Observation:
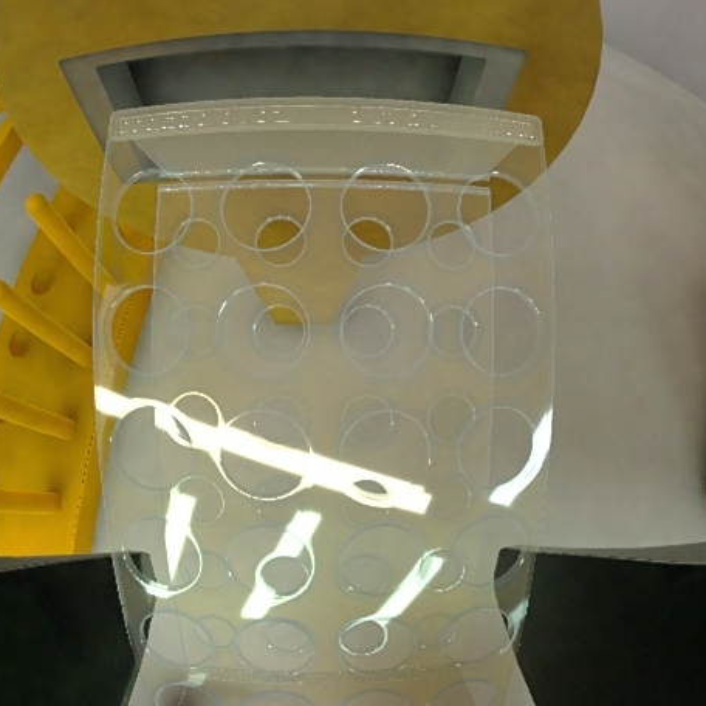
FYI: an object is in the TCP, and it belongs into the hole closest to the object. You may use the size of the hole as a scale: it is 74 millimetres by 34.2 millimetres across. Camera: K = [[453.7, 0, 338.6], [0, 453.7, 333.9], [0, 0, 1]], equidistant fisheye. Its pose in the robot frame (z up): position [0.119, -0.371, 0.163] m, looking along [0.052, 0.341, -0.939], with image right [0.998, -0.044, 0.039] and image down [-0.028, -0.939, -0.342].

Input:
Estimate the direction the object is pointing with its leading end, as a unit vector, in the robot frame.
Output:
[0.03, 0.94, 0.35]

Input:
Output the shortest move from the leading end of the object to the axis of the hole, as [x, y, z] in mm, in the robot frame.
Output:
[-7.3, 0.2, -0.9]

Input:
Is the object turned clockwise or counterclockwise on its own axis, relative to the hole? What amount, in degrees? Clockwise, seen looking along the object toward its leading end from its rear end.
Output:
0°

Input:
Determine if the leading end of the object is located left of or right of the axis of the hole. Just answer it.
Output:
right

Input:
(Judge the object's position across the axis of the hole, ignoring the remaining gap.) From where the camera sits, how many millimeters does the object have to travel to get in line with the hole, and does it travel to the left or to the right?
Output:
7.3 mm, to the left

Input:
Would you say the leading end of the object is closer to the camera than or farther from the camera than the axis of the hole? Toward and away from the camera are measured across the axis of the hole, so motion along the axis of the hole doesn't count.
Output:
closer

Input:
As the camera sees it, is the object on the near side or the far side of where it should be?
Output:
the near side

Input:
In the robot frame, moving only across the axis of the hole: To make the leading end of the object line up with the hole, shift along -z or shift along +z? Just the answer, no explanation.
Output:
-z

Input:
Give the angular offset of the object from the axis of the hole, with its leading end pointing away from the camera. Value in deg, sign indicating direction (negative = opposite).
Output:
-20

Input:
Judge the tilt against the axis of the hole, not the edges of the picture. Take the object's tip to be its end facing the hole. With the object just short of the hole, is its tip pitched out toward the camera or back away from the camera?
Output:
Out toward the camera
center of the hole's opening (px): (289, 112)
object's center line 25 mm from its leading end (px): (324, 264)
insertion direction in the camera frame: [-0.02, -0.94, 0.34]
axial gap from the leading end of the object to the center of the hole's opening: 8.4 mm
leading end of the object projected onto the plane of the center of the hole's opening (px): (325, 109)
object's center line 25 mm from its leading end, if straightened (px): (326, 247)
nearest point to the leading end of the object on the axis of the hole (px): (287, 141)
